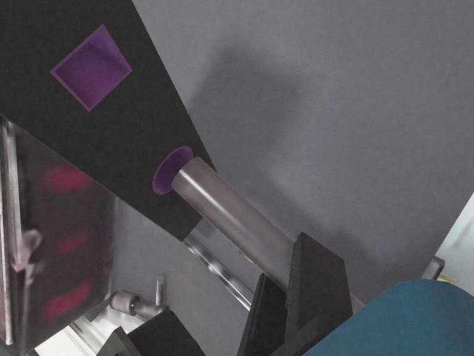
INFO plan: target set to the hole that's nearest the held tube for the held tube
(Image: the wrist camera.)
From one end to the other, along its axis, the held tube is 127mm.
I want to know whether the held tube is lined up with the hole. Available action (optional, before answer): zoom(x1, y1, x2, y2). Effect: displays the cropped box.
zoom(120, 100, 330, 310)
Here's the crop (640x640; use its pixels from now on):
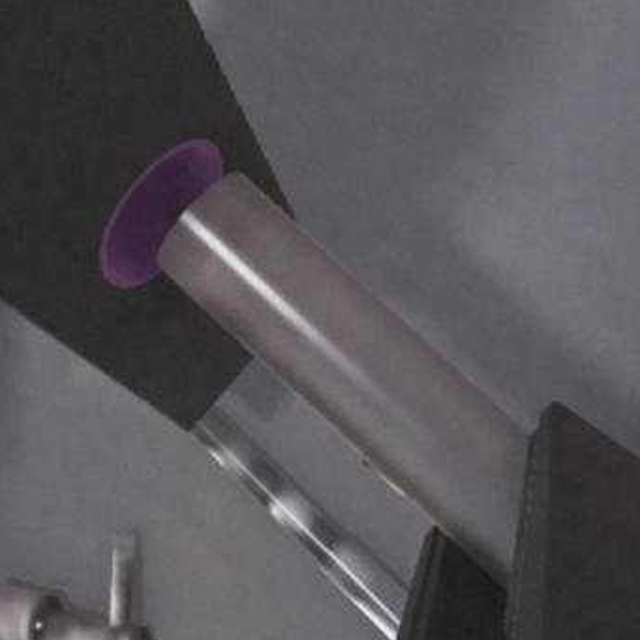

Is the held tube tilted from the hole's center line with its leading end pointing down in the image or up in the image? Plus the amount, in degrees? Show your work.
Leading end at x=194, y=215
50 mm back along its center line: x=424, y=425
If it were straight, that would be at x=433, y=404
The difference has a component of 21.6 px down in the image
At about 6.68 px/mm, that's 21.6 / 6.68 = 3.2 mm
Its rear end leans asin(3.2 / 50) = 4° that way, so its leading end points up in the image
Answer: Up, 4°

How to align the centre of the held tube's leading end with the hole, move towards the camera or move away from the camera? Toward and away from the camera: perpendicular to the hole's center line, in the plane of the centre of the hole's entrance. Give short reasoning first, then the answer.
Leading end at x=194, y=215, hole at x=164, y=215
Gap along the axis ≈ 2.7 mm
Pushed straight in, it lands at x=183, y=205
Its miss has a component of 8.2 px away from the camera
Scale that way ≈ 3.01 px/mm
Offset = 8.2 / 3.01 = 2.7 mm
Answer: Towards

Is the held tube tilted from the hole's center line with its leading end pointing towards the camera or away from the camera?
Towards
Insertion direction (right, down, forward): [-0.75, -0.56, 0.34]
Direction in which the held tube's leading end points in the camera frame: [-0.74, -0.65, 0.16]
